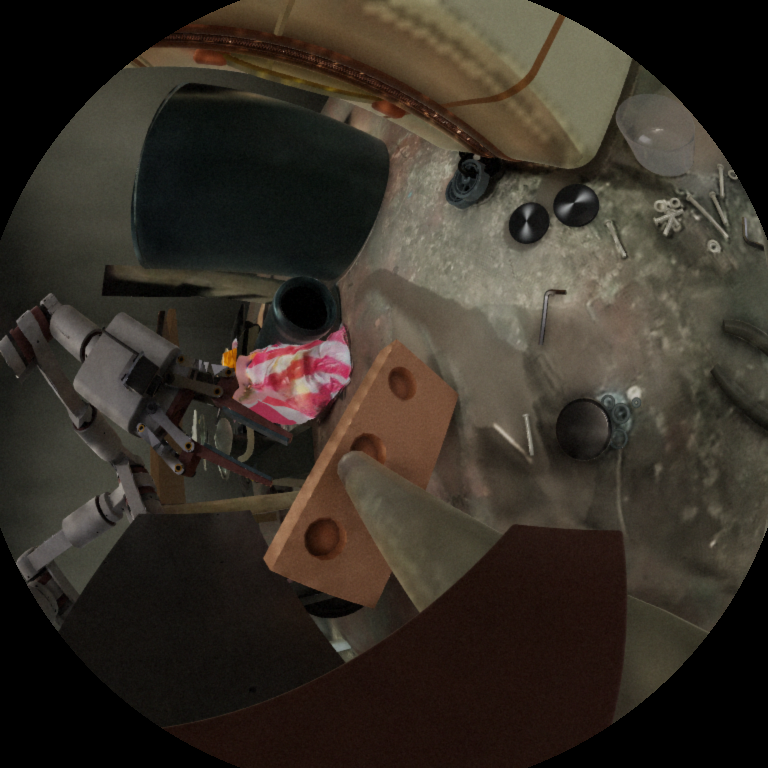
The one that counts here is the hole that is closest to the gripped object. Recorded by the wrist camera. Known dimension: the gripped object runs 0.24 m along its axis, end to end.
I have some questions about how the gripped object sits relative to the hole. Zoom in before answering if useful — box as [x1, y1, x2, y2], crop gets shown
[240, 360, 490, 610]
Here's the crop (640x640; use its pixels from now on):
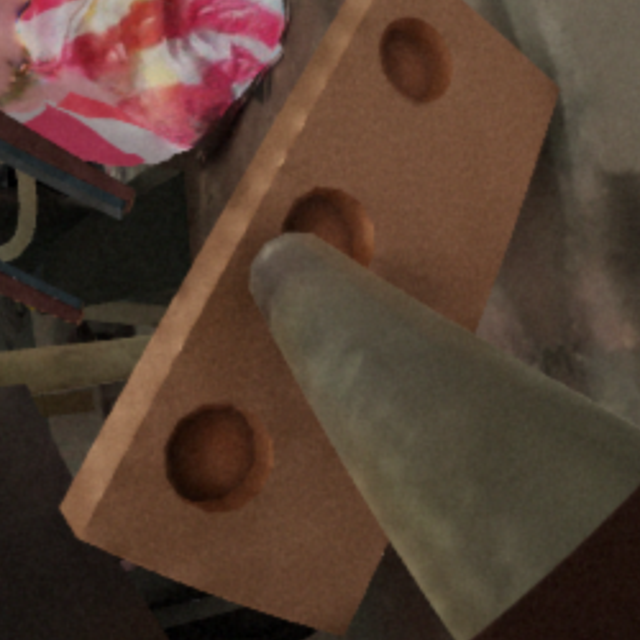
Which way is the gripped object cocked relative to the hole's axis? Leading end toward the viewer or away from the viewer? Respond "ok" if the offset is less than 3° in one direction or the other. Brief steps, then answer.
Leading end at x=295, y=276
50 mm back along its center line: x=335, y=326
If it were straight, that would be at x=393, y=267
The difference has a component of 57.8 px toward the viewer
At about 3.75 px/mm, that's 57.8 / 3.75 = 15.4 mm
Its tail end leans asin(15.4 / 50) = 18° that way, so its leading end points away from the viewer
Final answer: Away
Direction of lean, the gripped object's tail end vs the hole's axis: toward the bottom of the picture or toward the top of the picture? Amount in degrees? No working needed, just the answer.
Down, 13°
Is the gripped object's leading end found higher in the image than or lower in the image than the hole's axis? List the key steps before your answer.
Leading end at x=295, y=276, hole at x=329, y=239
Gap along the axis ≈ 8.4 mm
Pushed straight in, it lands at x=282, y=277
Its miss has a component of 32.1 px toward the bottom of the picture
Scale that way ≈ 3.24 px/mm
Offset = 32.1 / 3.24 = 9.9 mm
Final answer: Lower
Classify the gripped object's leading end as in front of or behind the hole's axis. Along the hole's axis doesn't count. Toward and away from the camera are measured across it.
In front
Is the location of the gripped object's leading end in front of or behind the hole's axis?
In front
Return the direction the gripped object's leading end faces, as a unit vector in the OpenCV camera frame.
[-0.27, 0.06, 0.96]
